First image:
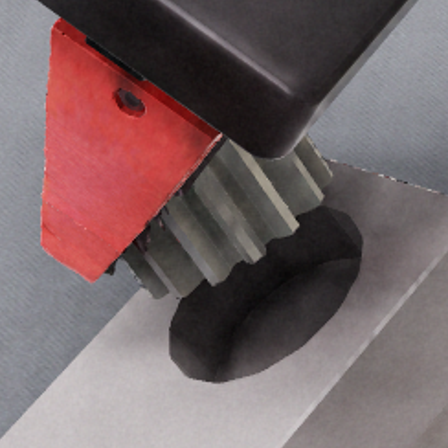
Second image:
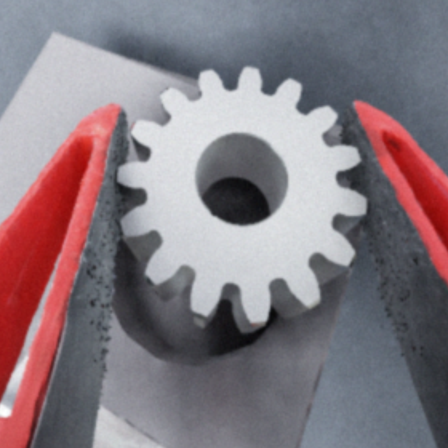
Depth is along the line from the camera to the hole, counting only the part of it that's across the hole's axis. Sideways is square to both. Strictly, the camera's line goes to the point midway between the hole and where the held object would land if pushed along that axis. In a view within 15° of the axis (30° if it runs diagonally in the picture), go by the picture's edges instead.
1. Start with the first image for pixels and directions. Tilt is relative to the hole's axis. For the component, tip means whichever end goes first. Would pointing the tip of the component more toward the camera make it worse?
Yes
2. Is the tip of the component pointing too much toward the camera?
Yes
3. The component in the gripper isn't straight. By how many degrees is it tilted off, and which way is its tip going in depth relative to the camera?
13°, tip toward the camera
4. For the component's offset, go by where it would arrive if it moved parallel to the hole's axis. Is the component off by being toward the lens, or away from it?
Away from the lens, 11.0 mm.
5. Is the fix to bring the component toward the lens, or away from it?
Toward the lens, 11.0 mm.
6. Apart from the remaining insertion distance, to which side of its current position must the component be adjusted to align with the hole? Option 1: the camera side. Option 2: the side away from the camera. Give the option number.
1
